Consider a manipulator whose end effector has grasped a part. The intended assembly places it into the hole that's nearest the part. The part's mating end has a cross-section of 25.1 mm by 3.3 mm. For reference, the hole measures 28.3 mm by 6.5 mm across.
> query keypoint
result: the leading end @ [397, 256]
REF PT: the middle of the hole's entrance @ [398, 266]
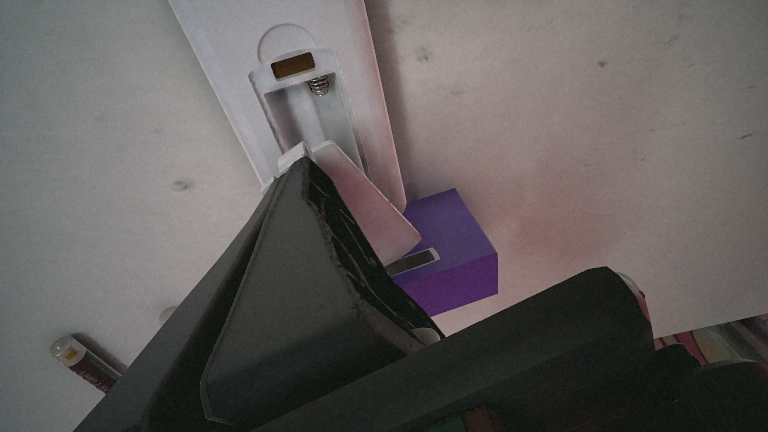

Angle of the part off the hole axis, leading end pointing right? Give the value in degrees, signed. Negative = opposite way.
20
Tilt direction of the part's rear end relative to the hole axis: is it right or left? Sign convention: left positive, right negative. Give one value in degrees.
20
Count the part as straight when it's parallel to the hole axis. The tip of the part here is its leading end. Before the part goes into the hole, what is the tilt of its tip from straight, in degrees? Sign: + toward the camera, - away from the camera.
-8°
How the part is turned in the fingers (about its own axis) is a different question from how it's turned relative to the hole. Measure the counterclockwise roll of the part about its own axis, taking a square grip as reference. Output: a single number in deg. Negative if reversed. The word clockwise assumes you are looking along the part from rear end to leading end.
3
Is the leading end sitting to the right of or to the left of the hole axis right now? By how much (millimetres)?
right, 0.4 mm
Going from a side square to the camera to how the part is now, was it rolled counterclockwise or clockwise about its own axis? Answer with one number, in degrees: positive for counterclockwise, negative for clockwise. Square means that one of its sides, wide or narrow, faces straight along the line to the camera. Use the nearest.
-21
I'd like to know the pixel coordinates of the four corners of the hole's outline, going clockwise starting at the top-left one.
[361, 271], [429, 249], [435, 260], [365, 284]
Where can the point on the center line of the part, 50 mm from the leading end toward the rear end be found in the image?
[318, 186]
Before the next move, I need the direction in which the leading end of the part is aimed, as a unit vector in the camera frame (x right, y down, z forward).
[0.48, 0.48, 0.73]
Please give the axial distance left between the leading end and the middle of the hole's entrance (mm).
5.1 mm
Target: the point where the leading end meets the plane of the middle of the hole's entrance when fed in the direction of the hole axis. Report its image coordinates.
[399, 265]
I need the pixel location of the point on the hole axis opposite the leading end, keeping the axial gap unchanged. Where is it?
[396, 258]
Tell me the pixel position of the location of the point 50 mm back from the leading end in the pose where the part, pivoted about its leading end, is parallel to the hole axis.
[369, 150]
